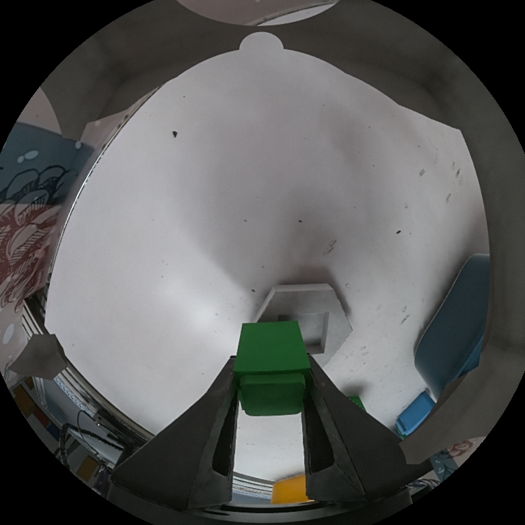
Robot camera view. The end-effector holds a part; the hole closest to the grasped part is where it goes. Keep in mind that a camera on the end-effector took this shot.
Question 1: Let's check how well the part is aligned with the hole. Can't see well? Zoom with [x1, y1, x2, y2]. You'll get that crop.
[180, 280, 380, 480]
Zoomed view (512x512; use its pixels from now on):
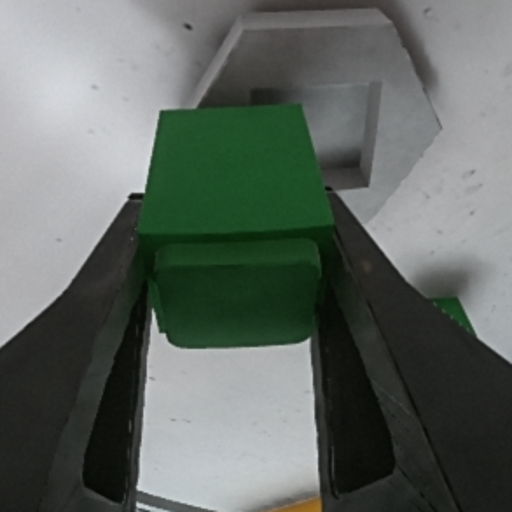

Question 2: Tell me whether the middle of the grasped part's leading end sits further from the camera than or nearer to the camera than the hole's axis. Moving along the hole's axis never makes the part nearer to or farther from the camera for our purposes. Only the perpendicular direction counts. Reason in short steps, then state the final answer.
Leading end at (233, 162), hole at (314, 142)
Gap along the axis ≈ 9.1 mm
Pushed straight in, it lands at (231, 142)
Its miss has a component of 16.9 px nearer to the camera
Scale that way ≈ 3.24 px/mm
Offset = 16.9 / 3.24 = 5.2 mm
So: nearer

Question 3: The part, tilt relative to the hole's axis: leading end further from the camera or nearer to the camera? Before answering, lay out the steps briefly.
Leading end at (233, 162)
30 mm back along its center line: (236, 257)
If it were straight, that would be at (237, 249)
The difference has a component of 7.6 px further from the camera
At about 3.63 px/mm, that's 7.6 / 3.63 = 2.1 mm
Its back end leans asin(2.1 / 30) = 4° that way, so its leading end points nearer to the camera
So: nearer

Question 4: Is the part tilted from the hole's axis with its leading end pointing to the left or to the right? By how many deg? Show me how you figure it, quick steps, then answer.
Leading end at (233, 162)
30 mm back along its center line: (236, 257)
If it were straight, that would be at (237, 249)
The difference has a component of 2.9 px to the left
At about 5.33 px/mm, that's 2.9 / 5.33 = 0.5 mm
Its back end leans asin(0.5 / 30) = 1° that way, so its leading end points to the right
So: right, 1 deg

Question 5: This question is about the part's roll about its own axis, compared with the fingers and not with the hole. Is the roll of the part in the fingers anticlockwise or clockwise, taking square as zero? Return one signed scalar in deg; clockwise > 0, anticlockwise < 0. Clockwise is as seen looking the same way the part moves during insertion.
-2

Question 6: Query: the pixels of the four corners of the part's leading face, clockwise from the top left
(159, 109), (301, 102), (297, 205), (172, 210)

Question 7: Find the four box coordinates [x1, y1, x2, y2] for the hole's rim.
[249, 80, 382, 196]

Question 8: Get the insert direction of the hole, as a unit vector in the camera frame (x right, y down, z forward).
[0.01, -0.19, 0.98]
